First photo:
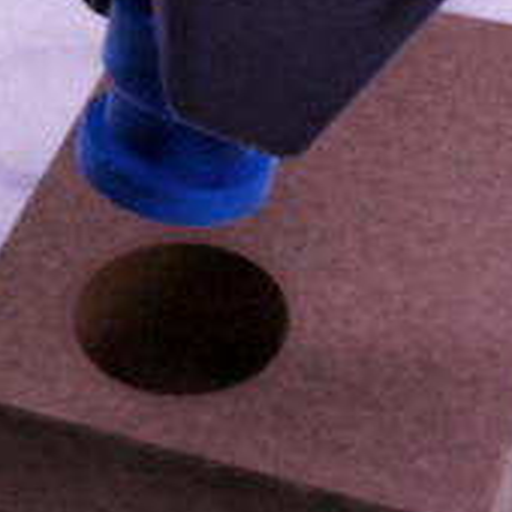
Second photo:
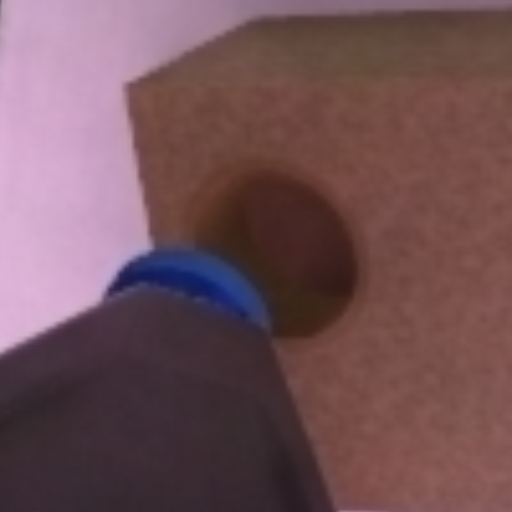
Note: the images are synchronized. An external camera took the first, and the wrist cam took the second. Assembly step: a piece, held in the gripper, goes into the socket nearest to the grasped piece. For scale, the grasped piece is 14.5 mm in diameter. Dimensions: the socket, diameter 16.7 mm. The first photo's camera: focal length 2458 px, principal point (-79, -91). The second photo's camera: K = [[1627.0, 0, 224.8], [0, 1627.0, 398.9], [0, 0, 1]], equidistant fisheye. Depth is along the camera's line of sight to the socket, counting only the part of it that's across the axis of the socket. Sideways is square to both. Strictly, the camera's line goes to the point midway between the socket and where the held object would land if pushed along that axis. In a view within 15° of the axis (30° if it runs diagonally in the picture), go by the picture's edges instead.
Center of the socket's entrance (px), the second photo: (273, 256)
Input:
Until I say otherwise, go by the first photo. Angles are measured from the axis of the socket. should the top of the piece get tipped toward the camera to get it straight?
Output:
yes
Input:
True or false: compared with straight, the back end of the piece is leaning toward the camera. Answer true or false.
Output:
false
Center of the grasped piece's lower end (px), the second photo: (188, 320)
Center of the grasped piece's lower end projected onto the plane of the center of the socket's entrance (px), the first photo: (177, 320)
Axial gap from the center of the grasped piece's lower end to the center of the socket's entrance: 15.5 mm
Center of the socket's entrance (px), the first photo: (180, 316)
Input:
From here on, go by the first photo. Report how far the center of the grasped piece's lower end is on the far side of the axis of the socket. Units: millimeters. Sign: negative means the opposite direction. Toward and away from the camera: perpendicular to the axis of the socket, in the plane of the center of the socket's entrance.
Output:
-0.5
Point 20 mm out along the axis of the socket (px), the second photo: (168, 341)
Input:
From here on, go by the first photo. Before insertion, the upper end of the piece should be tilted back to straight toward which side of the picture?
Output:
Left
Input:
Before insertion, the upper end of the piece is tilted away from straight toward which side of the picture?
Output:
Right
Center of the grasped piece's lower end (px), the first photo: (171, 170)
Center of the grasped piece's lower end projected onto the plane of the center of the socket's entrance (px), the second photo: (268, 255)
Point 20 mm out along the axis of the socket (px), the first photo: (172, 119)
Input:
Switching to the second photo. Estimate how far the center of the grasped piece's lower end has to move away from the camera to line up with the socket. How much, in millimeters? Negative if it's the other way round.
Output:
-0.4
